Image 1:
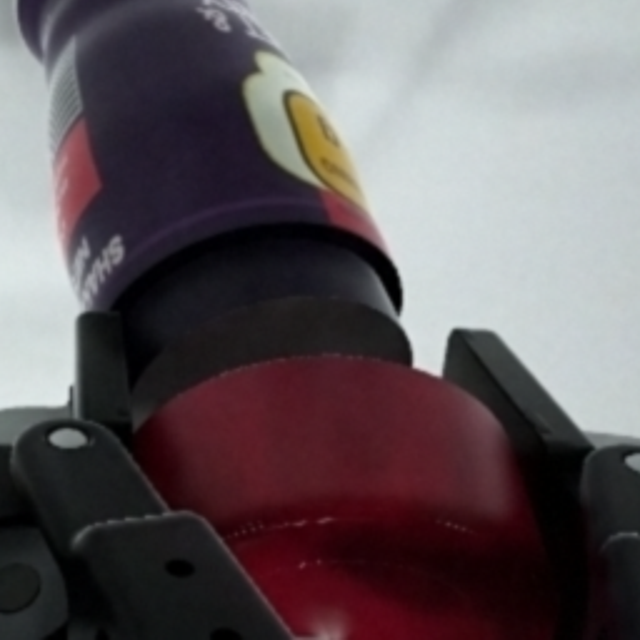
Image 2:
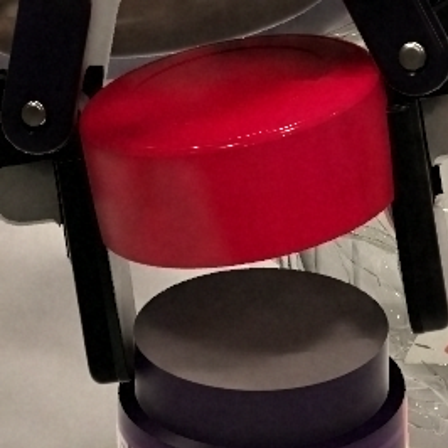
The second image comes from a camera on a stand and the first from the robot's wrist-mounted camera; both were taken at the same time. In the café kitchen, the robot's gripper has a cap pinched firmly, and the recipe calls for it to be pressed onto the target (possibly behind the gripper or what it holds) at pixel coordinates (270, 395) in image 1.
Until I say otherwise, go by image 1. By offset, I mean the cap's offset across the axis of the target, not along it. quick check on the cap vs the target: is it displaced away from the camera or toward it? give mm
toward the camera, 5.9 mm
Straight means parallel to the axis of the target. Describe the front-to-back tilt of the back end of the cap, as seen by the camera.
Leaning toward the camera
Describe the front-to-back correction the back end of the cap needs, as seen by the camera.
Leaning away from the camera
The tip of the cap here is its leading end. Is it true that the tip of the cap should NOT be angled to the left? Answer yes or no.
no
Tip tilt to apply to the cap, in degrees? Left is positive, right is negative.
+8.1°
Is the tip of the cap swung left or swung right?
It's swung right.
